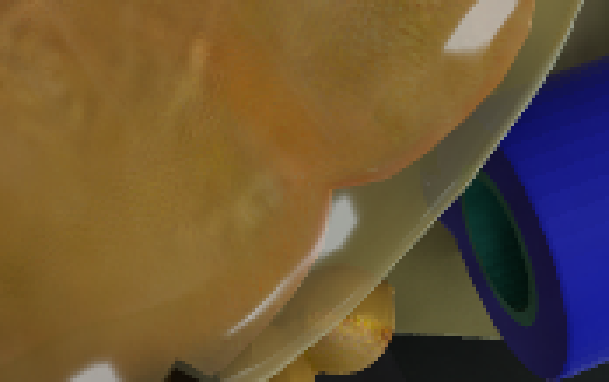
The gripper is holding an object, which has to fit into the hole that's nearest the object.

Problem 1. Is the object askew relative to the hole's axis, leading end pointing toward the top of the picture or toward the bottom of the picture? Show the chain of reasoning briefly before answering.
Leading end at [390, 286]
10 mm back along its center line: [342, 317]
If it were straight, that would be at [337, 306]
The difference has a component of 12.1 px toward the bottom of the picture
At about 5.86 px/mm, that's 12.1 / 5.86 = 2.1 mm
Its rear end leans asin(2.1 / 10) = 12° that way, so its leading end points toward the top of the picture
Final answer: up
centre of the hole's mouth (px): [496, 245]
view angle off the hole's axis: 73 degrees
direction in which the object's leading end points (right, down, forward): [0.84, -0.52, 0.11]
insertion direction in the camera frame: [0.93, -0.33, 0.16]
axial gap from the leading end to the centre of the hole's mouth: 21.3 mm
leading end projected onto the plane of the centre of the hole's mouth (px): [501, 245]
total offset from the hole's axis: 3.3 mm
